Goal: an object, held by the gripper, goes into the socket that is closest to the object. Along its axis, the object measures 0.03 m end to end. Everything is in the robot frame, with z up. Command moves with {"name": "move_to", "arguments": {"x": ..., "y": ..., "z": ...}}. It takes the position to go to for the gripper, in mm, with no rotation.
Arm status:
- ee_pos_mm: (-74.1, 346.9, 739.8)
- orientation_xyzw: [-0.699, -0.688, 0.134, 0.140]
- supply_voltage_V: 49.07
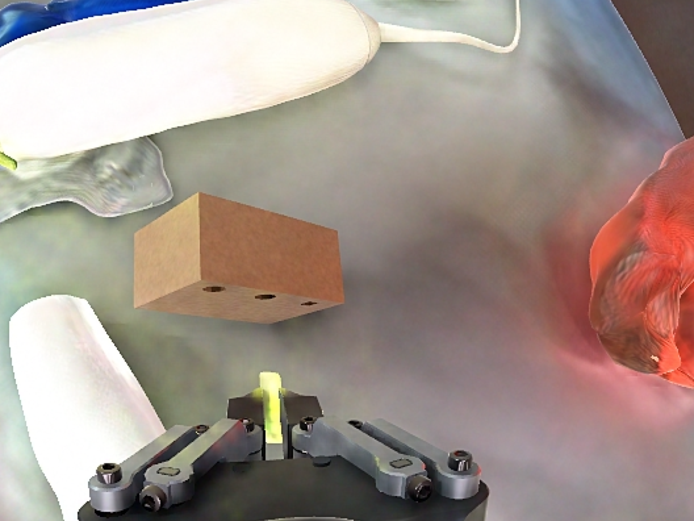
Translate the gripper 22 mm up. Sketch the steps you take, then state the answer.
Now at (-74.1, 346.9, 739.8)
Move by (0.0, 0.0, 22.0)
x: -74.1 + 0.0 = -74.1
y: 346.9 + 0.0 = 346.9
z: 739.8 + 22.0 = 761.8
=> {"name": "move_to", "arguments": {"x": -74.1, "y": 346.9, "z": 761.8}}
